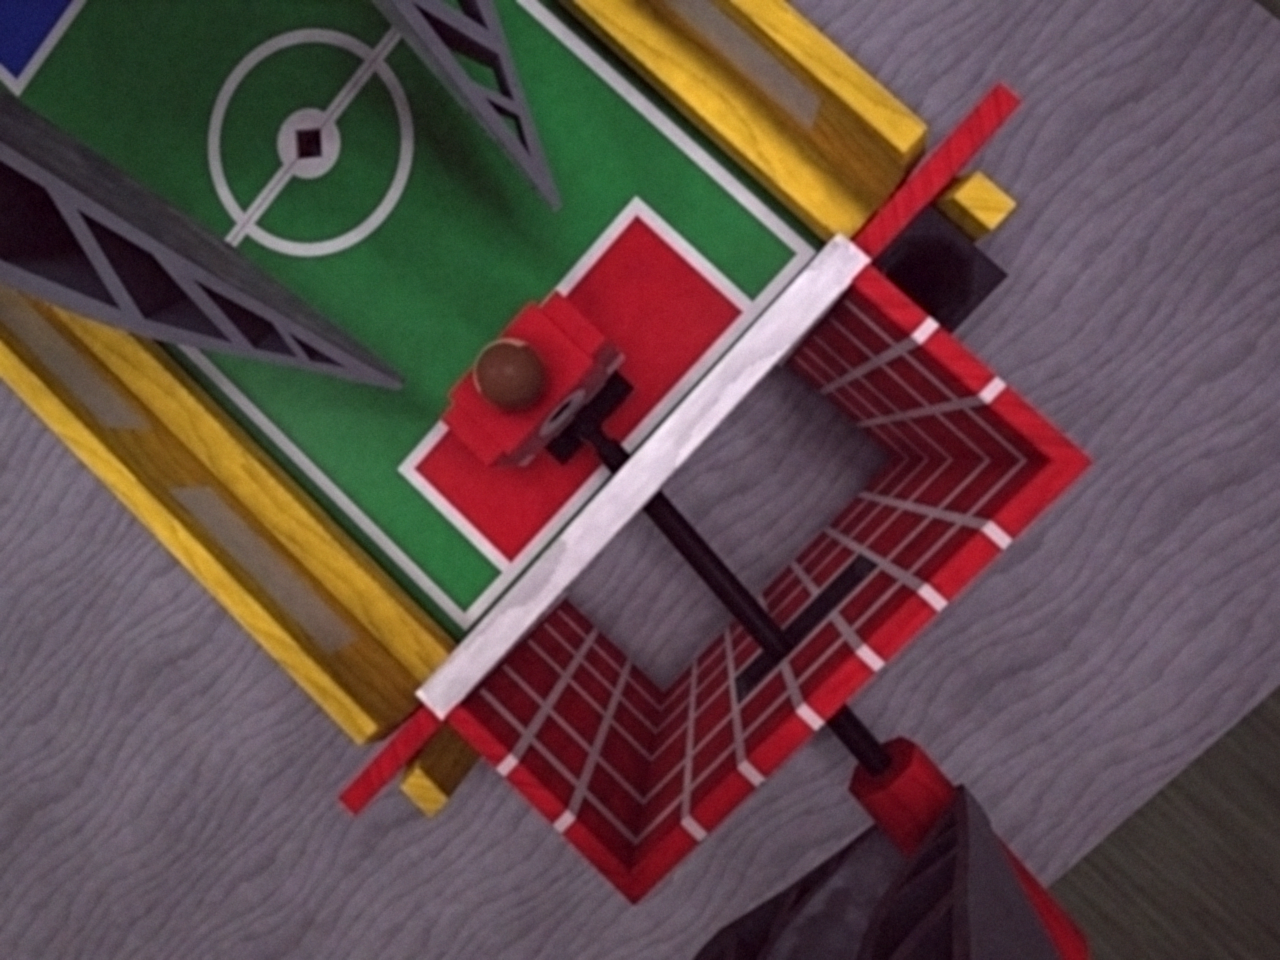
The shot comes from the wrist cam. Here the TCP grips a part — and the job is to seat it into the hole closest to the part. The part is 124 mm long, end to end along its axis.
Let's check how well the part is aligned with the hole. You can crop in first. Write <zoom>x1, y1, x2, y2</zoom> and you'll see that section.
<zoom>490, 350, 620, 480</zoom>
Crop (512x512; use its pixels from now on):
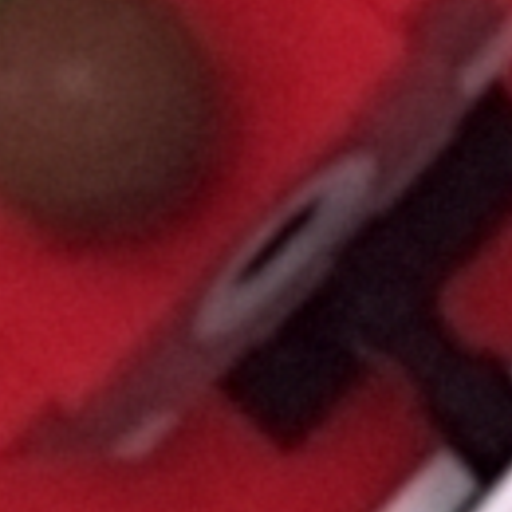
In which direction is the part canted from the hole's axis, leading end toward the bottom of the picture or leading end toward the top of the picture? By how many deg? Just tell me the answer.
up, 6°
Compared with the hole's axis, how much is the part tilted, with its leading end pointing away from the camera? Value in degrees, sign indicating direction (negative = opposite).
5
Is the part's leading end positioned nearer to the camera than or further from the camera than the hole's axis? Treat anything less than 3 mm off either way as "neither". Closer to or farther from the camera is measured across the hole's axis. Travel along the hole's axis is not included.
neither
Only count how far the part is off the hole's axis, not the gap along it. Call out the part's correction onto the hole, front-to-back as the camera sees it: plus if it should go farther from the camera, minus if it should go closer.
-2.3 mm
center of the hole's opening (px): (284, 247)
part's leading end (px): (349, 259)
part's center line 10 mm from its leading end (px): (478, 409)
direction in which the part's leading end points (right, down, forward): [-0.65, -0.75, 0.13]
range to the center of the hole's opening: 11.4 cm
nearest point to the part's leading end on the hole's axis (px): (317, 278)
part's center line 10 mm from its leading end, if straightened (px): (495, 396)
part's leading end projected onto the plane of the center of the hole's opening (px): (316, 228)
